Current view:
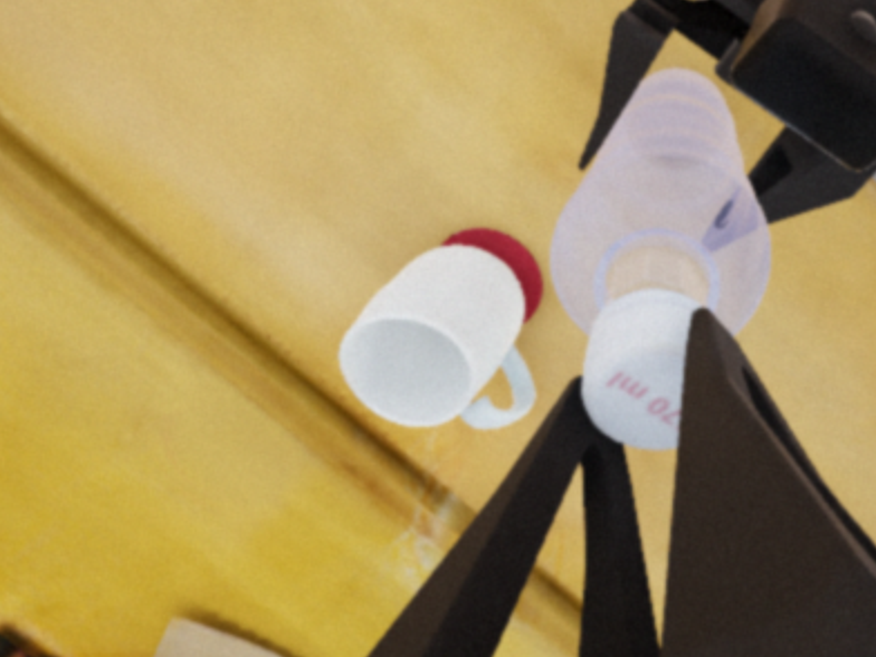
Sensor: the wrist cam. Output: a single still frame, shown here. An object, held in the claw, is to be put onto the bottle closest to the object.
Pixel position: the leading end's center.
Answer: x=654, y=340
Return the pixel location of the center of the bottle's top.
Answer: x=653, y=323
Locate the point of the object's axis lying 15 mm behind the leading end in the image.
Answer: x=656, y=388
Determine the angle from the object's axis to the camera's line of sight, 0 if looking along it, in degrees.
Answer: 42.8°
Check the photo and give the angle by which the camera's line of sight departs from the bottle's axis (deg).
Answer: 34.9°
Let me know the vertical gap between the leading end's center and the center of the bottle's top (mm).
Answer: 4 mm
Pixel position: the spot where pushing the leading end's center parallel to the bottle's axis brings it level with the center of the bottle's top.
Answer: x=655, y=331
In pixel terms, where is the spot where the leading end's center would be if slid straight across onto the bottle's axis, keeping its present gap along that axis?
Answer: x=652, y=331
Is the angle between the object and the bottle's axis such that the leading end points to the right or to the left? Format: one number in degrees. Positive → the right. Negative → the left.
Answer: -5.7
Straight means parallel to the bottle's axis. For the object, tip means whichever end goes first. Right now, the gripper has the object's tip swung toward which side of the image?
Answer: Left
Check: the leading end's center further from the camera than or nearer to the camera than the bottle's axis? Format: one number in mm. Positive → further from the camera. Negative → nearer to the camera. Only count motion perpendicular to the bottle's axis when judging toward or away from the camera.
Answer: 2
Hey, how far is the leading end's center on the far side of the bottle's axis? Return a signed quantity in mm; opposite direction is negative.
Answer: 2
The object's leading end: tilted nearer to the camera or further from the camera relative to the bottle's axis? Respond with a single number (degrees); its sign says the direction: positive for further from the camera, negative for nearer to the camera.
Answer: -6.0
